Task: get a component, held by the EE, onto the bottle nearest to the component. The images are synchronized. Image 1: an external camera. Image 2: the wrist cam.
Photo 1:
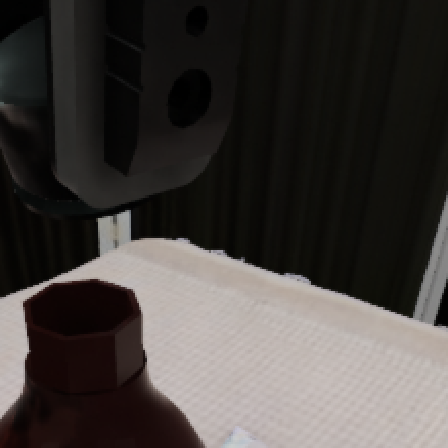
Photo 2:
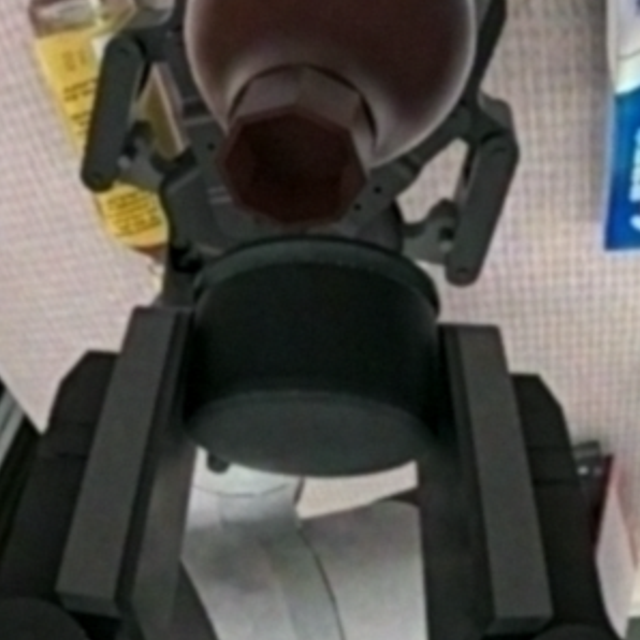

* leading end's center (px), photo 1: (102, 160)
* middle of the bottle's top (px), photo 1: (81, 306)
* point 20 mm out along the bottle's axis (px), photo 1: (73, 207)
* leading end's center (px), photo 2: (317, 304)
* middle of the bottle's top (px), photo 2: (290, 171)
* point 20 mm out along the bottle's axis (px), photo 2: (269, 255)
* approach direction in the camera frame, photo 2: [0.14, -0.68, 0.72]
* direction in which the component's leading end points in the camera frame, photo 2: [0.07, -0.86, 0.51]
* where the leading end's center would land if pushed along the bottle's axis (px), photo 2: (339, 166)
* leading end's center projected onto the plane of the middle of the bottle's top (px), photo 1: (110, 320)

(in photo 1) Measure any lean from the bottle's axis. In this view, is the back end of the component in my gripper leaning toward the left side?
Yes

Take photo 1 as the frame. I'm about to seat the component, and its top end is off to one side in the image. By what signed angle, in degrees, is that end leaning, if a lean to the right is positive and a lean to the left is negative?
-11°

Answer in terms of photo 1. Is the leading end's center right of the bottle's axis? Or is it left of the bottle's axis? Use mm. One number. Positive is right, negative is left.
5.3

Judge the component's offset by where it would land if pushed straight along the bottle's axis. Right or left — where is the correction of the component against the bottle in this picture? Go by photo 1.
Left

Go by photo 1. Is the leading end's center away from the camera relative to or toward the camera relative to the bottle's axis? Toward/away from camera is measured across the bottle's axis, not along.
toward

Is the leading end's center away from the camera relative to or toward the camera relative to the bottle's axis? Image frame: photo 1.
toward

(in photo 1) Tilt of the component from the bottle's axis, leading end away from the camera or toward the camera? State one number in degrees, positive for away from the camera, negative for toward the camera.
12

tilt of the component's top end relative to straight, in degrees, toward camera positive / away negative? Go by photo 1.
+12°

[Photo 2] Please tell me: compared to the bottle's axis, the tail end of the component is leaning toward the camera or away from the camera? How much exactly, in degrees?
away, 15°

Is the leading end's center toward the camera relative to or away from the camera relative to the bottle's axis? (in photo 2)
toward

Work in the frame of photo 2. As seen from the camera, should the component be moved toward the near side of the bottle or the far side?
far
